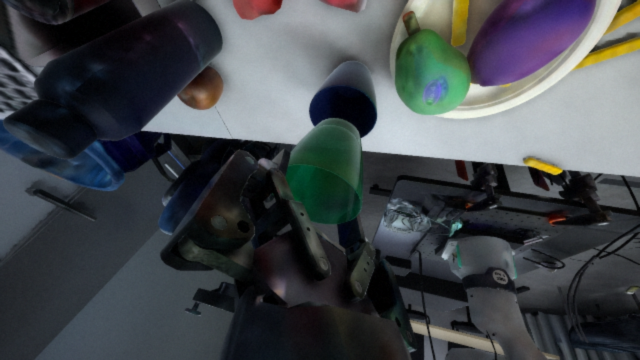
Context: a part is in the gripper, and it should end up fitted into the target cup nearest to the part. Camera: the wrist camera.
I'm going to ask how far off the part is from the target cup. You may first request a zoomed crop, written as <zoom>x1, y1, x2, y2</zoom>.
<zoom>260, 60, 440, 240</zoom>
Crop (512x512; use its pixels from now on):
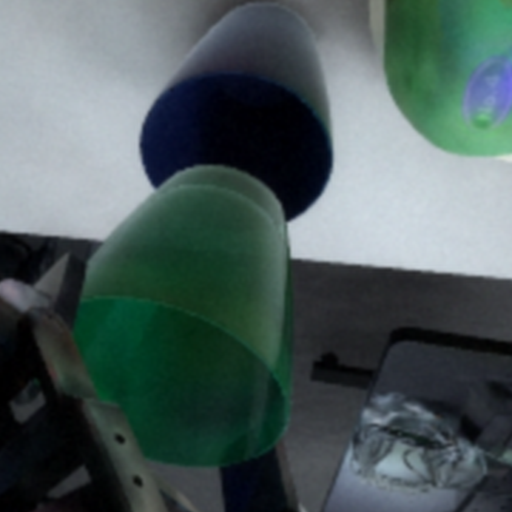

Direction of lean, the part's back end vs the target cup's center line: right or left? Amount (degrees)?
3 degrees left

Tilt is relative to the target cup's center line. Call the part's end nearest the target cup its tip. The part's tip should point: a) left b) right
a

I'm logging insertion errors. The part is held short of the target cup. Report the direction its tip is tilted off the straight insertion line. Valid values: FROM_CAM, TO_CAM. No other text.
FROM_CAM

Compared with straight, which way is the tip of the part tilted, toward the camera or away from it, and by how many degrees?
Away from the camera, 4°
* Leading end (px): (218, 223)
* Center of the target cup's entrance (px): (233, 160)
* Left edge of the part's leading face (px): (153, 203)
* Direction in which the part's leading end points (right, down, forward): [0.26, -0.73, 0.63]
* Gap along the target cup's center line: 37 mm
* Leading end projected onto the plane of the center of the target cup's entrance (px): (235, 160)
